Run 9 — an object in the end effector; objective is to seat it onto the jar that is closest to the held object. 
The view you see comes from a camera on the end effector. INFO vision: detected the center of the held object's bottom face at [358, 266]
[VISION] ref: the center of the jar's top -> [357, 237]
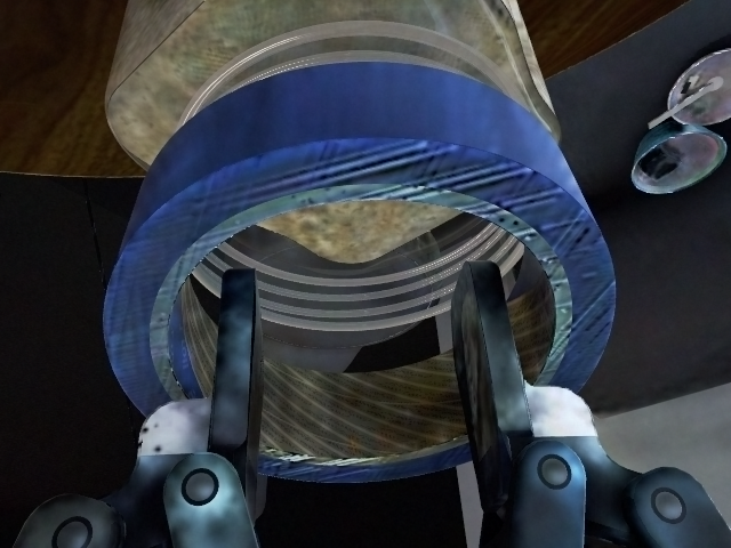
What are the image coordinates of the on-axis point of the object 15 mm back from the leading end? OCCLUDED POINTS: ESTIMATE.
[362, 315]
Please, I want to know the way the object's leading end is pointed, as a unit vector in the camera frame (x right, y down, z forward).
[-0.06, -0.68, 0.73]
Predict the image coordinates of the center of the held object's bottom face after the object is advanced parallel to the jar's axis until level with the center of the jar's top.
[355, 226]
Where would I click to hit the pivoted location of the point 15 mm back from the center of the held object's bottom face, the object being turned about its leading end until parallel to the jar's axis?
[362, 324]
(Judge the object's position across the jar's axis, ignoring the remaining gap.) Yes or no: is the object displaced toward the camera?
Yes
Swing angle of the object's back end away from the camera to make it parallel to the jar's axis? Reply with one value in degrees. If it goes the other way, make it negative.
11.2
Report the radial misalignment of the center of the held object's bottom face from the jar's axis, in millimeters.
4
